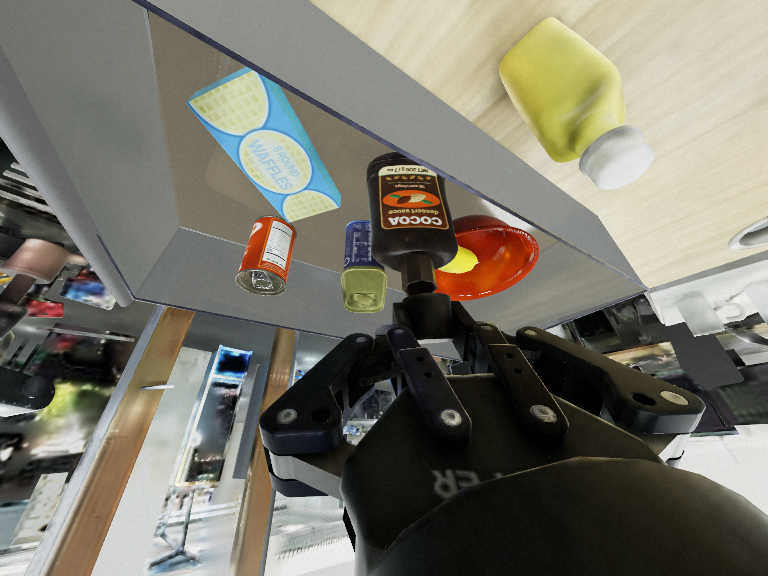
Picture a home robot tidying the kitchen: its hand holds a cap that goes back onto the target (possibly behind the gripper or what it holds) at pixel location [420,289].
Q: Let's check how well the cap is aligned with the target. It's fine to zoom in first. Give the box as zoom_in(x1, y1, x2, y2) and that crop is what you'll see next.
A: zoom_in(320, 190, 490, 360)
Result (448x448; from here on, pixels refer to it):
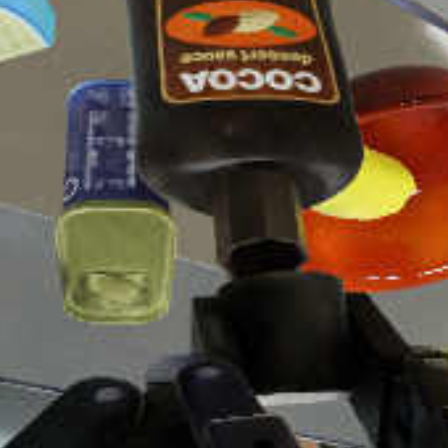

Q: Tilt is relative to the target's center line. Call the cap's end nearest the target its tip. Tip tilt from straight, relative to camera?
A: 15.7° toward the camera.

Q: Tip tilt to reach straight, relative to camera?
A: 15.7° away from the camera.

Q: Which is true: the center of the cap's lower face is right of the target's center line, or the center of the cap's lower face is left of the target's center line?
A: Right

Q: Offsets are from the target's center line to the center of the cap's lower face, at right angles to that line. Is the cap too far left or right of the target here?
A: right

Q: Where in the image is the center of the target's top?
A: (263, 261)

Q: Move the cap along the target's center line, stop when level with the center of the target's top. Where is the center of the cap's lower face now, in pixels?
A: (270, 226)

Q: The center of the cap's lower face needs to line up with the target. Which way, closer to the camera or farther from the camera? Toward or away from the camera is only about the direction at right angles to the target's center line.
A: Farther

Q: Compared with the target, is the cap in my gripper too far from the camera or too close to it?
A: It's too close to the camera.

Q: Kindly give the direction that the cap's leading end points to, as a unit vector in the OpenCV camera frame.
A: [-0.04, -0.96, 0.29]

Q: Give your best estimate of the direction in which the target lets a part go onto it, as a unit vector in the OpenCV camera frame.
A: [-0.03, -0.84, 0.54]

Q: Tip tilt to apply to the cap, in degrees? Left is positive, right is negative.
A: +2.7°

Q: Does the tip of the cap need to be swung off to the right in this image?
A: No.

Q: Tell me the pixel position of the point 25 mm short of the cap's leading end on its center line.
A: (287, 392)
